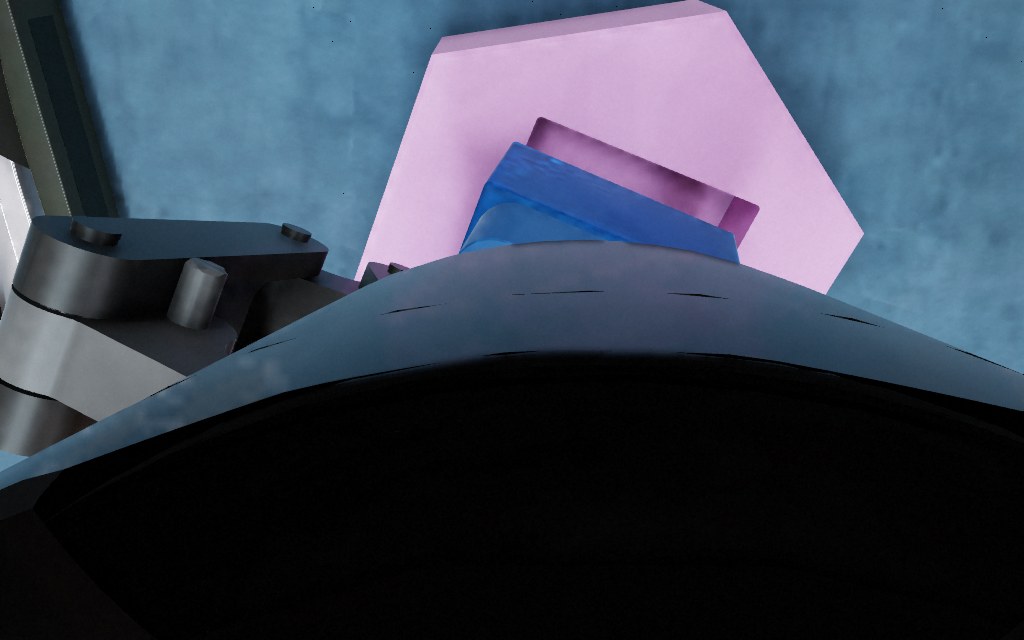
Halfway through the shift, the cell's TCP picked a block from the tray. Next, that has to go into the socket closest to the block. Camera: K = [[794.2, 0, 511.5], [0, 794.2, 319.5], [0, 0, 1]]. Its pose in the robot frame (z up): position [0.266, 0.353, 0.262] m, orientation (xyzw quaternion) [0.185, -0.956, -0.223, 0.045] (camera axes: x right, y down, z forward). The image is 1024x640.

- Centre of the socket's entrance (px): (600,268)
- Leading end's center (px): (578,287)
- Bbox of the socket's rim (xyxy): [450, 115, 761, 398]
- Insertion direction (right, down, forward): [0.00, -0.44, 0.90]
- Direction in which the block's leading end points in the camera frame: [0.17, -0.45, 0.88]
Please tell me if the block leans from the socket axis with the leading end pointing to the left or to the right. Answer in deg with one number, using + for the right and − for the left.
10
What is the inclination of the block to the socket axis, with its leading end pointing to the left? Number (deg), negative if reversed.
-10
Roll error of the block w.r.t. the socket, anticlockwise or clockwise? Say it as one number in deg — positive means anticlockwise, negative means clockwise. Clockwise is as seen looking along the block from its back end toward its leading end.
1
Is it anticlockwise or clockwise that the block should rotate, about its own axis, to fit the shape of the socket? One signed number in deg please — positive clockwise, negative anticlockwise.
1
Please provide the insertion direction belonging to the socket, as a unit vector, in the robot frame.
[0.00, 0.00, -1.00]
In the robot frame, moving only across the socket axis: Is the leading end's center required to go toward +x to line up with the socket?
No
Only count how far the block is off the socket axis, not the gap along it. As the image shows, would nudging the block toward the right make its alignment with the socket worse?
No
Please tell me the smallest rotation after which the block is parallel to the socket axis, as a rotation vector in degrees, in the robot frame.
[4, -9, 0]
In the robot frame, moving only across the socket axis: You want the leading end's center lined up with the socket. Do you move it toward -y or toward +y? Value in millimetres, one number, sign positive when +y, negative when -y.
-3
